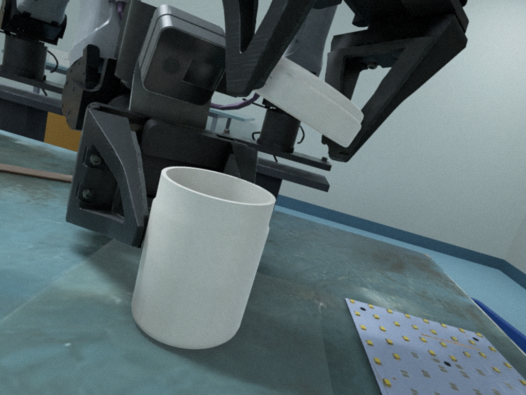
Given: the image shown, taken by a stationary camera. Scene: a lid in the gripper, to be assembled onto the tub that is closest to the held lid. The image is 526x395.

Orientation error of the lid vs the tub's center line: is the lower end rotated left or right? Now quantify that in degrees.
Left, 16°
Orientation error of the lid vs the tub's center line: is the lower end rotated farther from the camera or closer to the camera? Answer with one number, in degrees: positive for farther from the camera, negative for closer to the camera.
0
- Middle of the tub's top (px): x=220, y=184
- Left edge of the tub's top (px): x=163, y=168
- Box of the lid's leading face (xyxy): [227, 73, 346, 148]
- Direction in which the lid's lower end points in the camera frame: [-0.52, 0.83, 0.21]
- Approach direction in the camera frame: [-0.27, 0.94, 0.23]
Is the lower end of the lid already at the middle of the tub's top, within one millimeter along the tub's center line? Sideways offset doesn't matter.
No
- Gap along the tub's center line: 39.4 mm
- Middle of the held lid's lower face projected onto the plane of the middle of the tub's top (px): x=264, y=193
